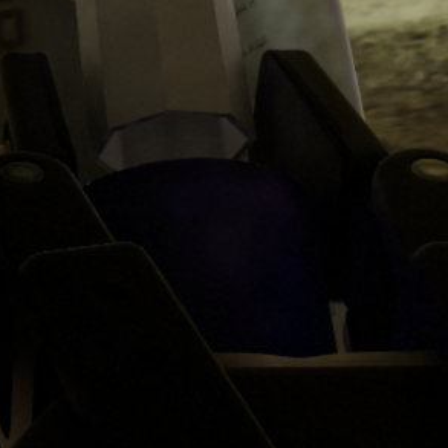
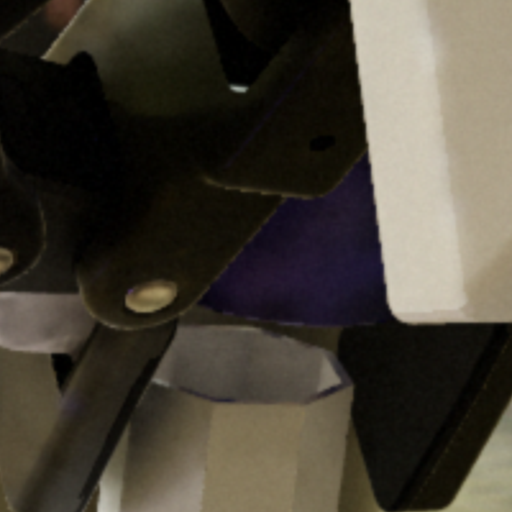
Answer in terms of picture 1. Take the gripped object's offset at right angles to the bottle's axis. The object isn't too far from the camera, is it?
No, it isn't.
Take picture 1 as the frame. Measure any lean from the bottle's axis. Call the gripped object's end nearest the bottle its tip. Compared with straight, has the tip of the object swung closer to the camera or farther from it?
farther
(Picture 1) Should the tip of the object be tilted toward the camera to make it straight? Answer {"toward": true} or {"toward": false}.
{"toward": true}
